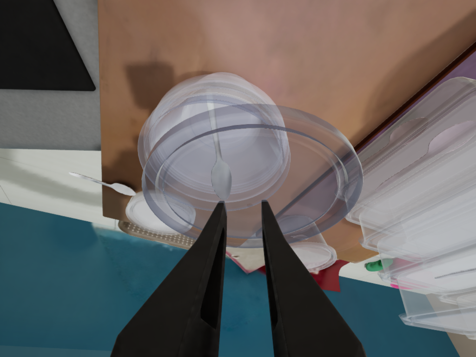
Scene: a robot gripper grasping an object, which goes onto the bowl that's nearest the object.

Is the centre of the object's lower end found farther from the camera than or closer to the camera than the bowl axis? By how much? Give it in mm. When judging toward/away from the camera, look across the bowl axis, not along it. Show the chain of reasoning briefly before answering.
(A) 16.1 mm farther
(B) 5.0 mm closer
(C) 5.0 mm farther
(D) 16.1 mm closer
Leading end at (249, 196), bowl at (215, 169)
Gap along the axis ≈ 38.4 mm
Pushed straight on, it lands at (248, 156)
Its miss has a component of 15.8 px closer to the camera
Scale that way ≈ 0.98 px/mm
Offset = 15.8 / 0.98 = 16.1 mm
So: D
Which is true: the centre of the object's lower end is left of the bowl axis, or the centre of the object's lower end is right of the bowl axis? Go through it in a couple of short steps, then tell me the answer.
Leading end at (249, 196), bowl at (215, 169)
Gap along the axis ≈ 38.4 mm
Pushed straight on, it lands at (248, 156)
Its miss has a component of 32.5 px right
Scale that way ≈ 1.31 px/mm
Offset = 32.5 / 1.31 = 24.8 mm
So: Right
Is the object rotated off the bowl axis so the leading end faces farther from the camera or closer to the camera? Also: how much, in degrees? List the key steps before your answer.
If it were straight, the object would be seen about 51° from end-on
It's seen about 54° from end-on
Its tail end leans 54 - 51 = 3° farther from the camera, so its leading end points closer to the camera
So: Closer, 3 degrees
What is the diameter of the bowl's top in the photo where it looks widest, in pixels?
154 px
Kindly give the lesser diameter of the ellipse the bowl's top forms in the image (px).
114 px
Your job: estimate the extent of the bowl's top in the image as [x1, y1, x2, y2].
[136, 96, 290, 211]
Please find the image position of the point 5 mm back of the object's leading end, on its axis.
(249, 203)
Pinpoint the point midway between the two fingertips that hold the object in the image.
(243, 205)
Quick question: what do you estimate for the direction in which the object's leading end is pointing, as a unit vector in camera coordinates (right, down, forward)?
[0.02, -0.75, 0.66]
